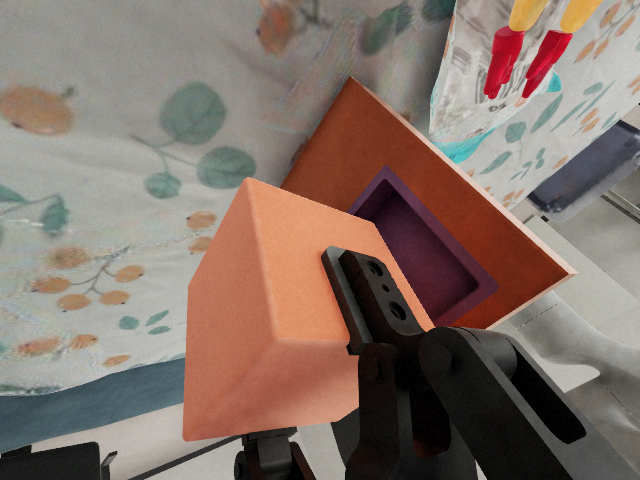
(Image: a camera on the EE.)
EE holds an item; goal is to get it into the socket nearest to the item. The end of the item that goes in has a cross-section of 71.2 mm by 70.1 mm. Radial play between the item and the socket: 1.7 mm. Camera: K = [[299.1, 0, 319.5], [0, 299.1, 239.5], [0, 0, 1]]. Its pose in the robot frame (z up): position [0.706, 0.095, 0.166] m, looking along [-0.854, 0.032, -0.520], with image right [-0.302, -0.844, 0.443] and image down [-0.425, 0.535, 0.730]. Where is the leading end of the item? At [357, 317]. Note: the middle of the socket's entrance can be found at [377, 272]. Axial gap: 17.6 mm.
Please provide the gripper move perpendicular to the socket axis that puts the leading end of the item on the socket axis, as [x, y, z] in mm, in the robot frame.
[8.0, -12.3, -17.1]

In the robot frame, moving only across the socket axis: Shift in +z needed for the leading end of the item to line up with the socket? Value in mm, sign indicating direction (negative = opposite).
-17.1

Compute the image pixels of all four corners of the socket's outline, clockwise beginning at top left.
[384, 177], [481, 285], [370, 368], [312, 264]

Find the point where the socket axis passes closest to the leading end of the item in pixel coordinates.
[357, 272]

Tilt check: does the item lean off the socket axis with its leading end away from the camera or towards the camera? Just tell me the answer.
towards

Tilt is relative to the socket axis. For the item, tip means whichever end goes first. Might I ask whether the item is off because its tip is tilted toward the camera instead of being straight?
Yes

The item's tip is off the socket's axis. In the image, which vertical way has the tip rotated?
Down

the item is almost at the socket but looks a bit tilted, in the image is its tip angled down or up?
its tip is angled down.

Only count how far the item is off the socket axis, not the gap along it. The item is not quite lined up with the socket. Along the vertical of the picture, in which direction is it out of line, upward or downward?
Downward

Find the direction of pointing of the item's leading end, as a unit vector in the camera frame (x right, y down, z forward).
[0.80, 0.23, 0.55]

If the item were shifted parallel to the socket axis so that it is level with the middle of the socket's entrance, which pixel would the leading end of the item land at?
[377, 314]

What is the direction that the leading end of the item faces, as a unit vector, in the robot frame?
[-0.81, -0.54, 0.23]

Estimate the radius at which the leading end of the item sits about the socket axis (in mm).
22.5 mm
